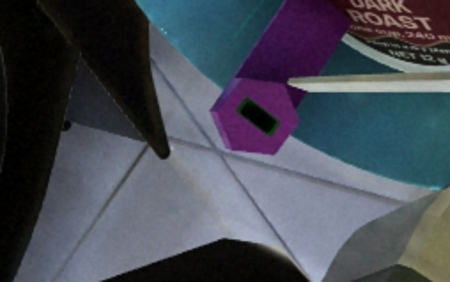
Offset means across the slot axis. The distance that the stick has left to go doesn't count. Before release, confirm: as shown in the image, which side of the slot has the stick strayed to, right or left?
Right
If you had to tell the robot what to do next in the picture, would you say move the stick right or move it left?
I'd say move it left.
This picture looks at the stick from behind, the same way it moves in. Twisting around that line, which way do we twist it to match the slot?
Clockwise.
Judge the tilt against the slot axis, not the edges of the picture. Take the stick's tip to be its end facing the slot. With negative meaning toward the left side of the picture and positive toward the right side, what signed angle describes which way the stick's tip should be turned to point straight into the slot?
+5°
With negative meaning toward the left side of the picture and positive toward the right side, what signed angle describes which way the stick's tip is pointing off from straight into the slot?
-5°
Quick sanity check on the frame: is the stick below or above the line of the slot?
Above
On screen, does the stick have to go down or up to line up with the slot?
Down
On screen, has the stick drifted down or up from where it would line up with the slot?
Up
